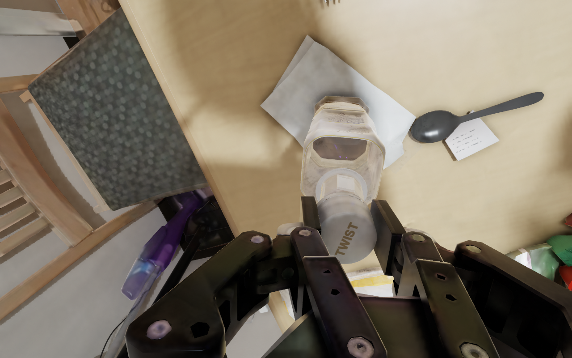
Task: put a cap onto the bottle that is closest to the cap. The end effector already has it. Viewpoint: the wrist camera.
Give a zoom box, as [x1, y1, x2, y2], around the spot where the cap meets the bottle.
[290, 170, 390, 270]
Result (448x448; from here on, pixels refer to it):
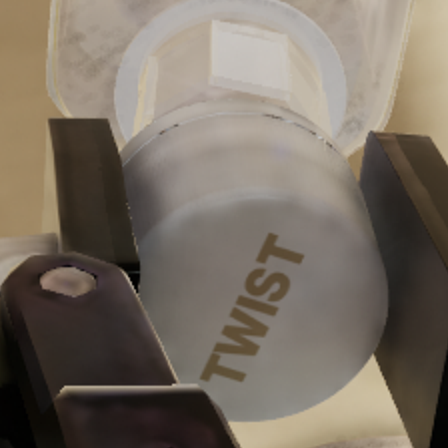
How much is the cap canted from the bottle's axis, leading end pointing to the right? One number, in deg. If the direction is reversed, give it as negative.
-7.6
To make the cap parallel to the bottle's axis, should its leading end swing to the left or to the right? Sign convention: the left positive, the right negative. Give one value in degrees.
-7.6
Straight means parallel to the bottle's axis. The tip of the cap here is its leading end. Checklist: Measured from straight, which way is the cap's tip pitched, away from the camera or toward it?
The tip is pitched 2.2° away from the camera.
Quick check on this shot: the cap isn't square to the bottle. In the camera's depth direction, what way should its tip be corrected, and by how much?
Toward the camera, 2.2°
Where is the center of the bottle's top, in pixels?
(228, 168)
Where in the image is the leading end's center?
(226, 218)
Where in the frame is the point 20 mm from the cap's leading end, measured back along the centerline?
(252, 307)
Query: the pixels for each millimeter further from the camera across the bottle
6.8
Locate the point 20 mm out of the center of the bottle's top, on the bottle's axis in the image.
(229, 251)
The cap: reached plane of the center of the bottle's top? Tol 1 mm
no
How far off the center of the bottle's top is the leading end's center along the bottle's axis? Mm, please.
12.2 mm
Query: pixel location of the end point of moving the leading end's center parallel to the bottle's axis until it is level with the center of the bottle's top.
(226, 169)
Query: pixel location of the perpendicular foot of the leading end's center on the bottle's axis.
(229, 217)
